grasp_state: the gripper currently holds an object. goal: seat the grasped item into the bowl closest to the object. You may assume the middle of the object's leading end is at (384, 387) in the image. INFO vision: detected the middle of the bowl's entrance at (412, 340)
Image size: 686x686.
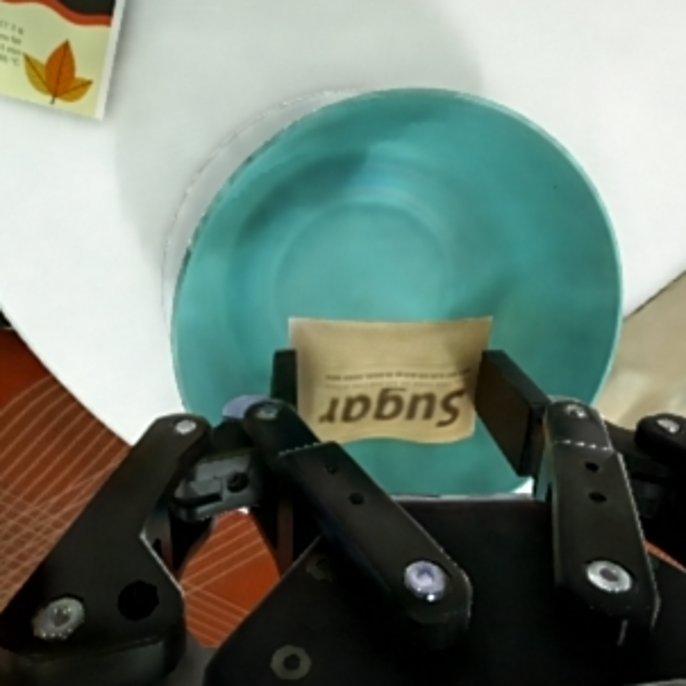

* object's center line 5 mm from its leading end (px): (387, 395)
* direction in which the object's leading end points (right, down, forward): [-0.03, -0.35, 0.94]
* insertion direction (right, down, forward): [-0.16, -0.28, 0.95]
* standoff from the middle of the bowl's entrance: 20.5 mm
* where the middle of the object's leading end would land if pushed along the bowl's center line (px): (368, 364)

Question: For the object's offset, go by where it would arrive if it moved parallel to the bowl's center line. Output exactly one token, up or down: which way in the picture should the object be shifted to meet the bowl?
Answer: up

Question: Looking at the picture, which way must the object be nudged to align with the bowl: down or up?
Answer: Up

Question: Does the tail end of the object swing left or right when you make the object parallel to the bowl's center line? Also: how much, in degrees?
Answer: right, 7 degrees

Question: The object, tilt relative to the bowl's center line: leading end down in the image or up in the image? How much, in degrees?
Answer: up, 4 degrees

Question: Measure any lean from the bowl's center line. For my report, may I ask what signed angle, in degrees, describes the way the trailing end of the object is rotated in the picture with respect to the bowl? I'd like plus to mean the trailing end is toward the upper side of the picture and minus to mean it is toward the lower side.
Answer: -4°

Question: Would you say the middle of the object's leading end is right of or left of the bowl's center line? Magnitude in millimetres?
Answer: left, 16.3 mm

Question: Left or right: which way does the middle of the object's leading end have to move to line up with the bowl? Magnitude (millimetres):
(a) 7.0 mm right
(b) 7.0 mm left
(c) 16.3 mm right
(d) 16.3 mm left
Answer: c
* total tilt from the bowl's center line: 8 degrees
